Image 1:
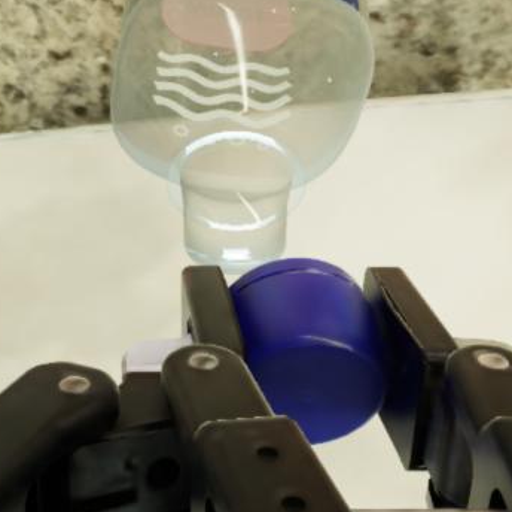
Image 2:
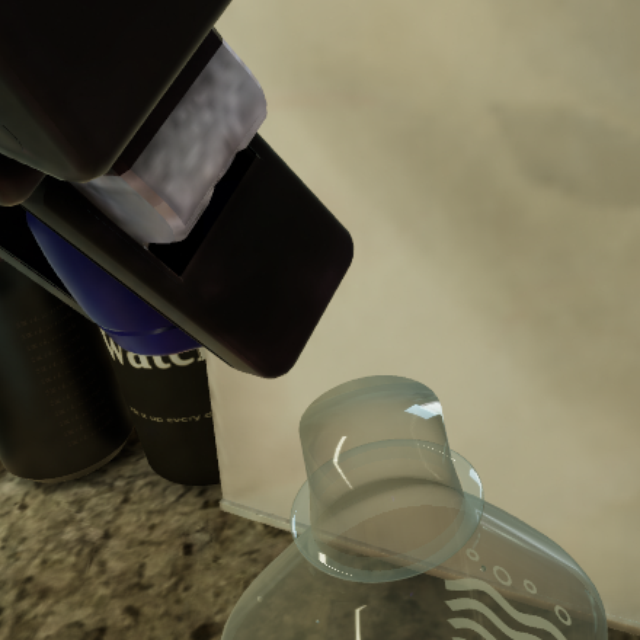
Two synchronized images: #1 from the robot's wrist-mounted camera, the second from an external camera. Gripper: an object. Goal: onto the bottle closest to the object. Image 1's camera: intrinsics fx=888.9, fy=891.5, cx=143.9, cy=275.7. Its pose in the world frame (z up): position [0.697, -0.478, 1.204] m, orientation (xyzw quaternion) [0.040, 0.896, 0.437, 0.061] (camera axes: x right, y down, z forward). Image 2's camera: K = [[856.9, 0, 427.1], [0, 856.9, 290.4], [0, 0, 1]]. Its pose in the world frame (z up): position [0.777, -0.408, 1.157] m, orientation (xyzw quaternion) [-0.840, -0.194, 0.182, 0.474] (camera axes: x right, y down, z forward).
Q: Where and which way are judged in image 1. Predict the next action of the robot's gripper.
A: Swing the object's back end 6° left and 12° farther from the camera, pivoting on its leading end. Shift the object 11 mm left and 15 mm farther from the camera. Then guide it straight on.
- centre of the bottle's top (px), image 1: [234, 243]
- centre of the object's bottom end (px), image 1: [289, 313]
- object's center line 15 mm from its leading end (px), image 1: [301, 370]
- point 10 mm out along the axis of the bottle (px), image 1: [234, 278]
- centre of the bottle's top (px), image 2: [370, 416]
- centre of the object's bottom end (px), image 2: [210, 287]
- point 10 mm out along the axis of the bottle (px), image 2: [360, 365]
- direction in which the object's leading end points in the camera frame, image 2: [0.32, 0.76, 0.56]
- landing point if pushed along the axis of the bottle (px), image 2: [257, 454]
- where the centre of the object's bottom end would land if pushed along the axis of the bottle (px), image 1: [286, 198]
